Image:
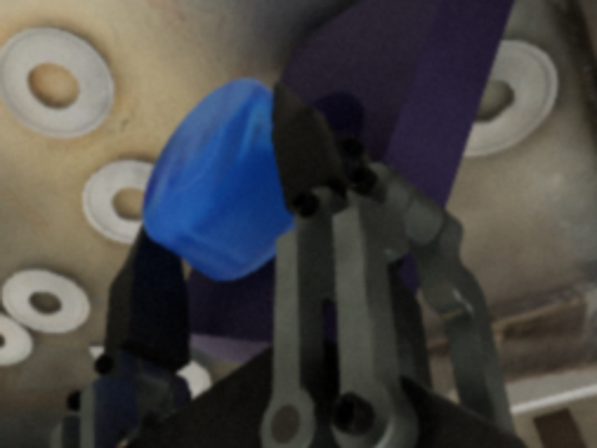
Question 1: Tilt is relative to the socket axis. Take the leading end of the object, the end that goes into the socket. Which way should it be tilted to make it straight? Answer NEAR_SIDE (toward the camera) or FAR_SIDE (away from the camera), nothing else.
NEAR_SIDE

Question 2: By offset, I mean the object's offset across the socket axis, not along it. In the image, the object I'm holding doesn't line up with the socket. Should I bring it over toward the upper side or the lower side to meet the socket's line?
upper
